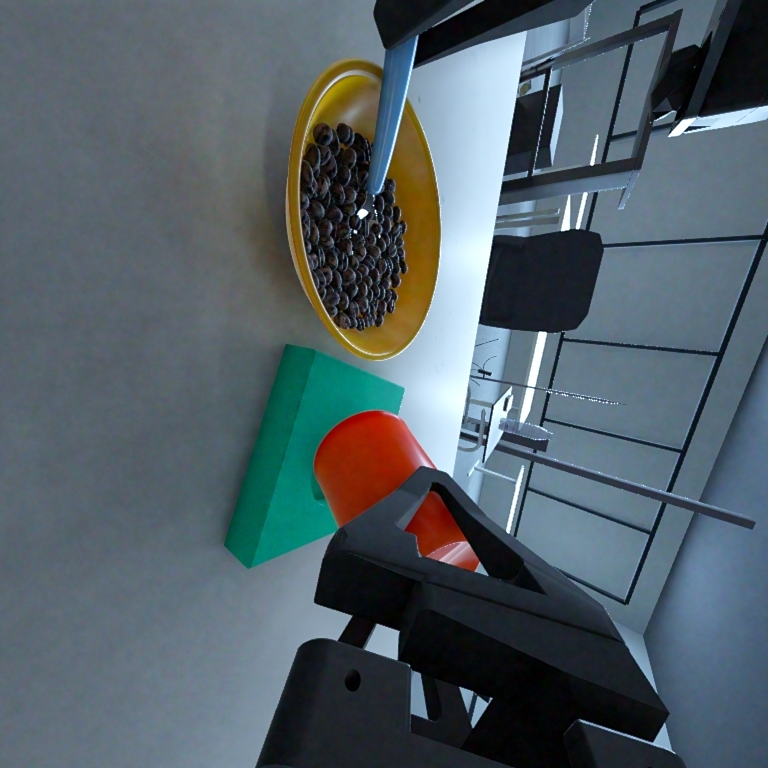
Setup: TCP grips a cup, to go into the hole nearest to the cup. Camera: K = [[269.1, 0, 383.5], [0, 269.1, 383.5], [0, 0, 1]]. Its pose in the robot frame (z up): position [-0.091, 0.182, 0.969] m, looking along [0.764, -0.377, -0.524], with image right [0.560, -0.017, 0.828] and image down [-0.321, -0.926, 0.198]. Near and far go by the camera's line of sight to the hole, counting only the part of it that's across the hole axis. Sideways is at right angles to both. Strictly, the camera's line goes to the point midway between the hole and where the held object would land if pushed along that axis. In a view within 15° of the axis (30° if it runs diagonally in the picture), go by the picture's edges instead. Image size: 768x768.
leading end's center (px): [365, 455]
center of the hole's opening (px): [345, 461]
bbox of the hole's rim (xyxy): [311, 418, 372, 506]
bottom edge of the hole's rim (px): [325, 506]
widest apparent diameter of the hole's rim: 95 px
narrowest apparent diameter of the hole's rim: 51 px
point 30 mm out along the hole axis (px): [376, 475]
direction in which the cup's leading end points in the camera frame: [-0.40, -0.39, 0.83]
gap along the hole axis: 27 mm
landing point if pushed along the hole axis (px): [336, 442]
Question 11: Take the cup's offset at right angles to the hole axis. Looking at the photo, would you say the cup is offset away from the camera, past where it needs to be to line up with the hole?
No
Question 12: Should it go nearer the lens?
No
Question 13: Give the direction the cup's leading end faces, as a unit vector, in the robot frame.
[0.53, 0.06, -0.85]
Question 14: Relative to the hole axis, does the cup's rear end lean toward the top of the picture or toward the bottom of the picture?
down
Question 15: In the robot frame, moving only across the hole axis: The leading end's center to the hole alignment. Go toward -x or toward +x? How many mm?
+x, 8 mm
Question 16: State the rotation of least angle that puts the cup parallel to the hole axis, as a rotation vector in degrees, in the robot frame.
[-3, 32, 0]
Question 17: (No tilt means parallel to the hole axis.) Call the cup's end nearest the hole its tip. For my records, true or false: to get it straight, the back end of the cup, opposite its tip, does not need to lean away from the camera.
False
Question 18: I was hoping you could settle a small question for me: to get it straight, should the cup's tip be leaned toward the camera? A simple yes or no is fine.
Yes
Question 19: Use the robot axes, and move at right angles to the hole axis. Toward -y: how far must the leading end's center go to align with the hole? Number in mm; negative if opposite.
22
